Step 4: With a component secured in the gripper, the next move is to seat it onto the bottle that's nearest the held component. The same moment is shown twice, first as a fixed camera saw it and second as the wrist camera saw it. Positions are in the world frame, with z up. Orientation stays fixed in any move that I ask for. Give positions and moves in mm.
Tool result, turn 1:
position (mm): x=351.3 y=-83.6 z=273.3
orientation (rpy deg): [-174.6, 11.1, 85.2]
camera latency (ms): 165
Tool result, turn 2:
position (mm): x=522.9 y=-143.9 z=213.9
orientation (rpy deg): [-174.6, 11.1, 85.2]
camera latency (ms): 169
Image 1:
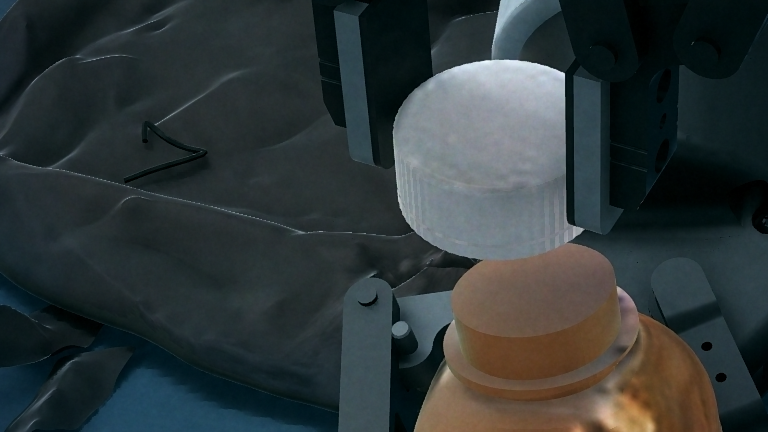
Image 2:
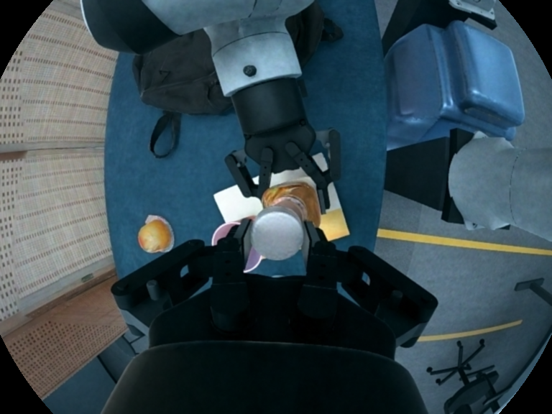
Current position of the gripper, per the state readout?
x=522.9 y=-143.9 z=213.9
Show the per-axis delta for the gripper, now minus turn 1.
x=171.6 y=-60.3 z=-59.4
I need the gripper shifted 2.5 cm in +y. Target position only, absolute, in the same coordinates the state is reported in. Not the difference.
x=522.9 y=-118.9 z=213.9
